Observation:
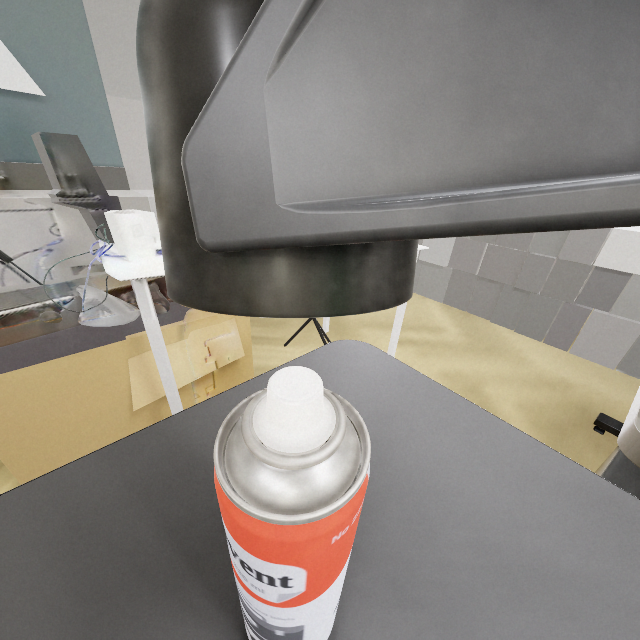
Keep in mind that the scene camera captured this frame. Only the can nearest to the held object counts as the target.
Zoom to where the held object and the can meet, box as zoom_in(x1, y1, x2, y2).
zoom_in(50, 110, 440, 500)
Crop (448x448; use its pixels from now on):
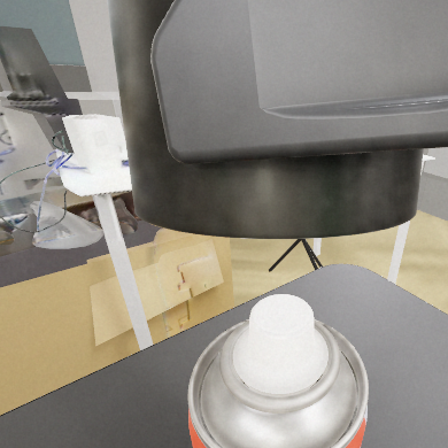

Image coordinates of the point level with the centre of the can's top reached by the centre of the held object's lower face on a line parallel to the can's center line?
(279, 316)

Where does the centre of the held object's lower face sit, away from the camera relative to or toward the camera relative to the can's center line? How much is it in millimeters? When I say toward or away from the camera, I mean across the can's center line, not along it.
toward, 1.3 mm

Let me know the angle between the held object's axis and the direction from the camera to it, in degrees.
80°

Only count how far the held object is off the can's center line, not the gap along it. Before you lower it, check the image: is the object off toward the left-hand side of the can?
Yes

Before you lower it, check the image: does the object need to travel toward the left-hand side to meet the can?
No

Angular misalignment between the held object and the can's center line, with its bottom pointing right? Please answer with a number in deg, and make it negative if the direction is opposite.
1

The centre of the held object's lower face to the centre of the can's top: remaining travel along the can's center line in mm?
30.2 mm

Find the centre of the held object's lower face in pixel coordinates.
(281, 202)

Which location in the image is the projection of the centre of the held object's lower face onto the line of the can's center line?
(285, 200)

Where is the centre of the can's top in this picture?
(282, 312)

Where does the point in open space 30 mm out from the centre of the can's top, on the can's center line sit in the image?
(285, 201)

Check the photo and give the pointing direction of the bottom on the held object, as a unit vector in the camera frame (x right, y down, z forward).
[-0.02, 0.96, 0.29]

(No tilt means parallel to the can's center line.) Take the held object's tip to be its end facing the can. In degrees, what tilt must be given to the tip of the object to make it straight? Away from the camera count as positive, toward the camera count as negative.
+12°

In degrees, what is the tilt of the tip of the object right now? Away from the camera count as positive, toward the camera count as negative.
-12°

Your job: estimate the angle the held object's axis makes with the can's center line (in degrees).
12°
